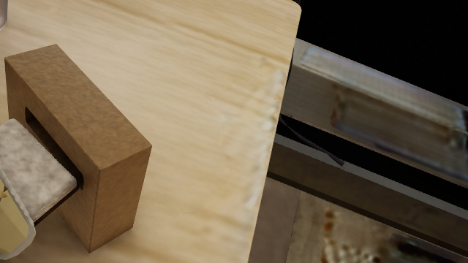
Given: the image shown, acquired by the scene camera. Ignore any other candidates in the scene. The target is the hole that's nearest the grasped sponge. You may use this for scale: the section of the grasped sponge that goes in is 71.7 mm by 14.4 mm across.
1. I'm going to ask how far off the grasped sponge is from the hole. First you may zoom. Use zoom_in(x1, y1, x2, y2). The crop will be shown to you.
zoom_in(0, 40, 150, 190)
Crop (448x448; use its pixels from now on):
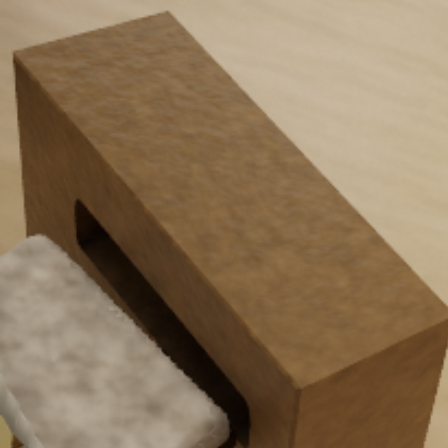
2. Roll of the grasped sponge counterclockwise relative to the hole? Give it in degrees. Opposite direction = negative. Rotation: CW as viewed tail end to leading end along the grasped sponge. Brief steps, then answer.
Across its leading end, its midline runs from (53, 241) to (236, 422)
Matched to the hole, that would run from (52, 239) to (237, 424)
So it's rolled about 1° counterclockwise
=> 1
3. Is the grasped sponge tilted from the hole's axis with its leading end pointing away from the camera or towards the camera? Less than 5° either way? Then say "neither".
Towards
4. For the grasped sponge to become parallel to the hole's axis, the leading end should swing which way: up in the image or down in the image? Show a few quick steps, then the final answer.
Leading end at (142, 328)
20 mm back along its center line: (67, 387)
If it were straight, that would be at (55, 364)
The difference has a component of 26.4 px down in the image
At about 4.61 px/mm, that's 26.4 / 4.61 = 5.7 mm
Its tail end leans asin(5.7 / 20) = 17° that way, so its leading end points up in the image
=> Down
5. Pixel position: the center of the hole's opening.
(159, 319)
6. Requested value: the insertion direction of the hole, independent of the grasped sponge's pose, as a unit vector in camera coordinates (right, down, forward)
[0.68, -0.36, 0.64]
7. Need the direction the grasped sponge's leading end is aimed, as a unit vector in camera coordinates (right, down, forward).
[0.68, -0.64, 0.37]
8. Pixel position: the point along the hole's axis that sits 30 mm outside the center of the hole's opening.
(28, 373)
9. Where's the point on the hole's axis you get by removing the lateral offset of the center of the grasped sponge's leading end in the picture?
(141, 327)
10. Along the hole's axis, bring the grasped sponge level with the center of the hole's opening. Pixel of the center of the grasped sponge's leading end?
(159, 321)
